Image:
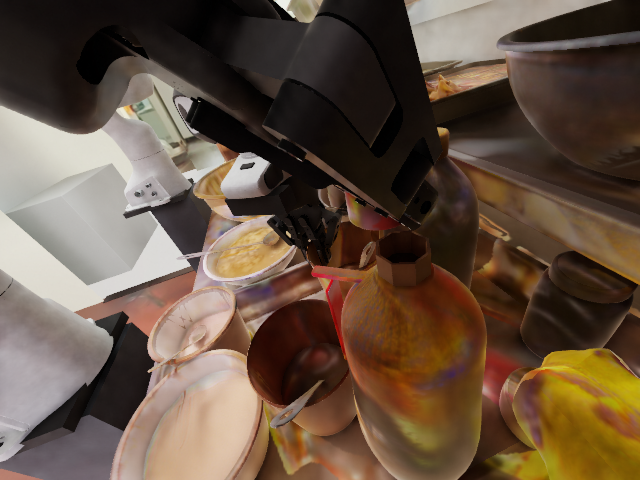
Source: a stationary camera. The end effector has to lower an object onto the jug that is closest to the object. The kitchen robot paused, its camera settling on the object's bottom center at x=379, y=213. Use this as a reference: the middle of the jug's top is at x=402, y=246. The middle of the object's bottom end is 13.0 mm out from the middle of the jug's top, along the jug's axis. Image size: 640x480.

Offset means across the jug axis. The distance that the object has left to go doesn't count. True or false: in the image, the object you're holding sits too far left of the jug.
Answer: True
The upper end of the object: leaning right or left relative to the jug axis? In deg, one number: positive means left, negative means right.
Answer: -2.1
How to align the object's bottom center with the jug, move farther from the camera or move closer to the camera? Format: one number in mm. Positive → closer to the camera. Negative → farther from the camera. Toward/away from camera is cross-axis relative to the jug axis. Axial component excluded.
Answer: +15.3
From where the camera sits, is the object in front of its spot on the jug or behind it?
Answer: behind
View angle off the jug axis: 50.0°
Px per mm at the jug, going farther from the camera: 1.2
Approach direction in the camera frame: [0.24, 0.78, 0.58]
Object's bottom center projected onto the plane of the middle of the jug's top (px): x=382, y=231
